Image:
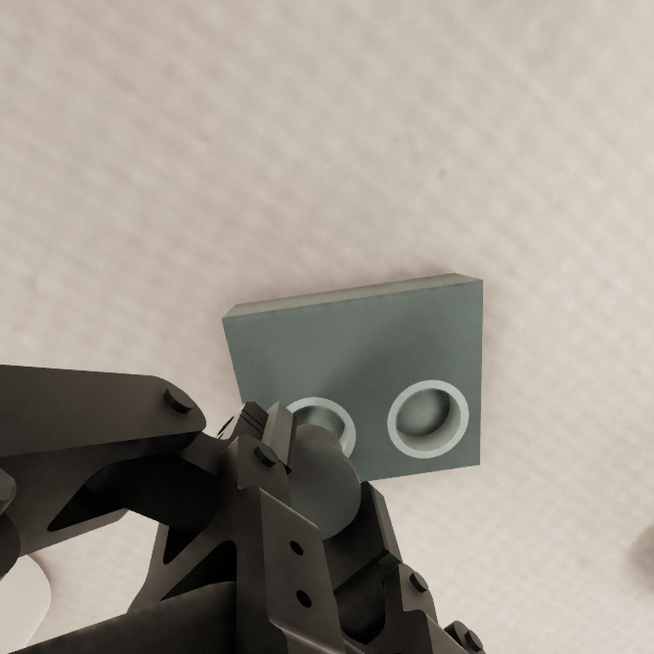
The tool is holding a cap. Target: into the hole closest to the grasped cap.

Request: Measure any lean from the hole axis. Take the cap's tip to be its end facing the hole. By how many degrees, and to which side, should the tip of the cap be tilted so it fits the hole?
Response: 3.0° to the left
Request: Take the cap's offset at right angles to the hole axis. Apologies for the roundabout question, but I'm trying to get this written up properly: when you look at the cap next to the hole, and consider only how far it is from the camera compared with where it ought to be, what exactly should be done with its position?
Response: Move it farther from the camera
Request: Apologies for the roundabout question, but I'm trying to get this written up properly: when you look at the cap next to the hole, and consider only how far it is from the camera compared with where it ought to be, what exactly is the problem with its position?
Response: It's too close to the camera
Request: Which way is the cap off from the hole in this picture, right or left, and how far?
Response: Left, 2 mm
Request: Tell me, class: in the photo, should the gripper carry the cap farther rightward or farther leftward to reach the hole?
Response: It should carry it farther rightward.
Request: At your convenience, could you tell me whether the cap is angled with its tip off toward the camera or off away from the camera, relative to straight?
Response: Toward
